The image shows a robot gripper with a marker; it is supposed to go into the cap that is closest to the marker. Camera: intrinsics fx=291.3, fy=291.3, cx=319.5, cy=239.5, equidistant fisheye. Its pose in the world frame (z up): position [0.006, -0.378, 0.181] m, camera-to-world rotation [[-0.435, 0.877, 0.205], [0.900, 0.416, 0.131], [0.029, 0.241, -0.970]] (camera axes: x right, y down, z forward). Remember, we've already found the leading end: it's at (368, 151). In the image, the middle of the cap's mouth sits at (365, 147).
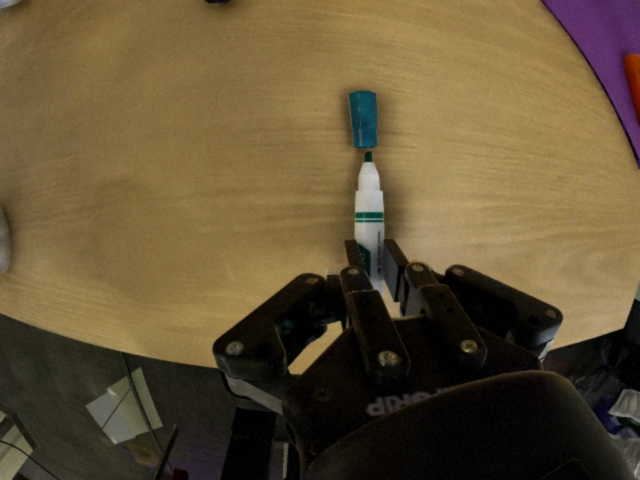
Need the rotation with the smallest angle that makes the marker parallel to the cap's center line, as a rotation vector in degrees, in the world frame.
[-5, 8, 3]

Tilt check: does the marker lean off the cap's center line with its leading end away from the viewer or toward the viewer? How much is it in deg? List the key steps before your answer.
If it were straight, the marker would be seen about 86° from end-on
It's seen about 77° from end-on
Its rear end leans 86 - 77 = 9° toward the viewer, so its leading end points away from the viewer
Answer: away, 9°

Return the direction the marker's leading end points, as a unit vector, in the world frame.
[-0.88, -0.43, -0.17]

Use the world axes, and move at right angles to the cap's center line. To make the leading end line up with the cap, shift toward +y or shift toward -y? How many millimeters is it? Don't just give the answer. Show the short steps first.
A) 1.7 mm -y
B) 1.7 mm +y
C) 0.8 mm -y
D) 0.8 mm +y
Move to the right ≈ -1.7 mm, along [-0.48, 0.85, 0.19]
Move away from the viewer ≈ -1.6 mm, along [-0.08, 0.17, -0.98]
y: -1.7 × 0.85 + -1.6 × 0.17 = -1.7 mm
Answer: A

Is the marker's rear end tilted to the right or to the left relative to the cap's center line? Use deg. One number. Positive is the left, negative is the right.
1

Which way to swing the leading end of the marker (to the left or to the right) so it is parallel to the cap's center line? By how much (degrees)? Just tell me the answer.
left, 1°

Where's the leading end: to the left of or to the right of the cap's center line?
right
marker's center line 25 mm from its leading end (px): (369, 192)
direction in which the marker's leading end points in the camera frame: [-0.01, -1.00, -0.07]
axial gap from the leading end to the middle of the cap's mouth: 2.2 mm
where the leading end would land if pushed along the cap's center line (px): (368, 147)
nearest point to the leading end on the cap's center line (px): (365, 150)
